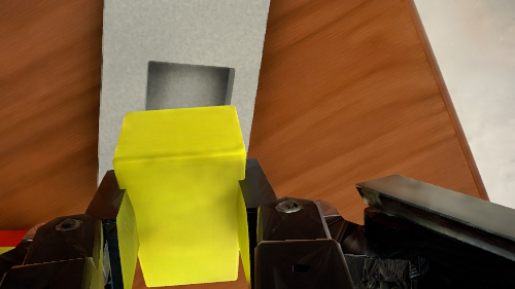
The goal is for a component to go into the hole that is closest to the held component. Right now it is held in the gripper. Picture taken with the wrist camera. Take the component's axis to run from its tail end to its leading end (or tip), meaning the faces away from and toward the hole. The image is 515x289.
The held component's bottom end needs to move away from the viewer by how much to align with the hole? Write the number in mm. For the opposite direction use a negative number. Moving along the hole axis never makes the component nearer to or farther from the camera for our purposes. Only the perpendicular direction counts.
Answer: 5.5
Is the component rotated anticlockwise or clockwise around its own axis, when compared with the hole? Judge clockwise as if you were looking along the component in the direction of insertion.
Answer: anticlockwise
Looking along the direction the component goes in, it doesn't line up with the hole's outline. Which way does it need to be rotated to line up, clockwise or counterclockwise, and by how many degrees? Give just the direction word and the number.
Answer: clockwise 9
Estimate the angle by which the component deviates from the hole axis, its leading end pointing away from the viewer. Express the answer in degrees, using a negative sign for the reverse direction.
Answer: -4
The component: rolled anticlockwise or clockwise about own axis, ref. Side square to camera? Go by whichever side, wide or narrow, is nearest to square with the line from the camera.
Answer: anticlockwise
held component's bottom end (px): (187, 199)
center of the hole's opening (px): (184, 141)
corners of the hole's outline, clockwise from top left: (147, 60), (235, 68), (216, 212), (137, 207)
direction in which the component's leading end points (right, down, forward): [-0.07, -0.40, 0.91]
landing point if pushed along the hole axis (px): (184, 128)
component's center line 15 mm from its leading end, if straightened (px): (188, 229)
